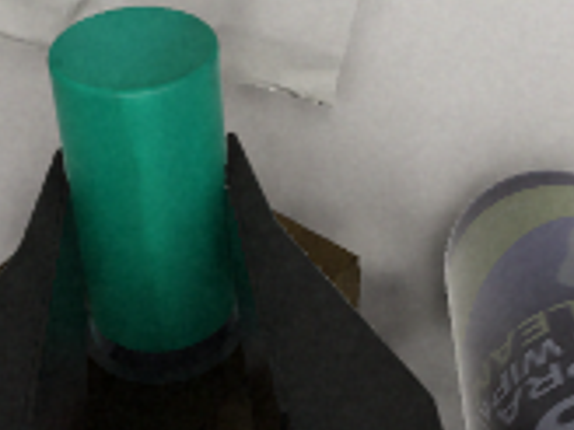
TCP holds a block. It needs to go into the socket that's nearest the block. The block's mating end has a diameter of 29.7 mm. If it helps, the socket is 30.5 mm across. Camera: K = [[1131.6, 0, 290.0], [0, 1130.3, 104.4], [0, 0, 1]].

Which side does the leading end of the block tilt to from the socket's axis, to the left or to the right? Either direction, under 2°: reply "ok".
ok

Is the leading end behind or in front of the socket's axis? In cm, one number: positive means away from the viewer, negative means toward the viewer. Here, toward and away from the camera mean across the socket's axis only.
-0.04

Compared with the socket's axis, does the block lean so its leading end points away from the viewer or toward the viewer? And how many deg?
toward, 8.1°

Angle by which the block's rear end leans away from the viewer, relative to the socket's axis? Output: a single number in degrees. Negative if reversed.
8.1

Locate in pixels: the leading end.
(163, 300)

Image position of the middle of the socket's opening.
(164, 309)

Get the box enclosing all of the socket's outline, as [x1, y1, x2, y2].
[89, 253, 238, 372]

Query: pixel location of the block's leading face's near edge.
(171, 353)

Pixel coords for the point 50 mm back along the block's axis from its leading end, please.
(137, 93)

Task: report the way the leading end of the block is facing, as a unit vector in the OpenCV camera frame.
[0.03, 0.83, 0.56]

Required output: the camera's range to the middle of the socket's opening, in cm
23.6 cm

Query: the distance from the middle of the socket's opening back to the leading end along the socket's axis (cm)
0.37 cm

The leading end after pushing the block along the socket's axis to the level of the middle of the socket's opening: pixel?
(164, 311)

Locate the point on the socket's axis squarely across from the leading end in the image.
(162, 298)
